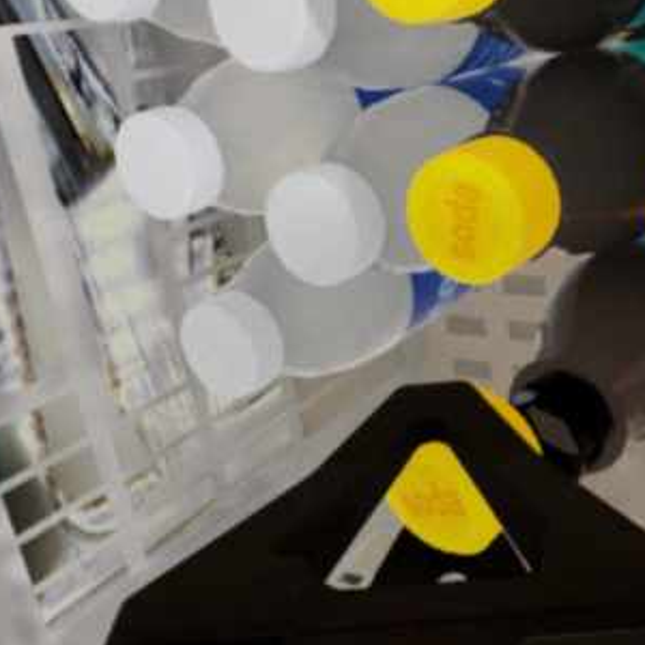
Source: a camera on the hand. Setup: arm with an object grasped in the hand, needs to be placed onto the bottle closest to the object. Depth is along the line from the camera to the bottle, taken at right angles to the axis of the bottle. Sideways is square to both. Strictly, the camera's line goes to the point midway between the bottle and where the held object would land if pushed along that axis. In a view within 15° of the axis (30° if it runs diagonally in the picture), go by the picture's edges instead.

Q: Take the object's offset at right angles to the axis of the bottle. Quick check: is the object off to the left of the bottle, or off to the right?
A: It's off to the left.
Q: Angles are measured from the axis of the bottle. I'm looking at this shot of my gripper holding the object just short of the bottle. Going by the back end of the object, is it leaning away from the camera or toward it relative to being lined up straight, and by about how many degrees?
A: Away from the camera, 10°
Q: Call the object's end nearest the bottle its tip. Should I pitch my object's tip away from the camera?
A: Yes.
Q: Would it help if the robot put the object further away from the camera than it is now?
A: Yes
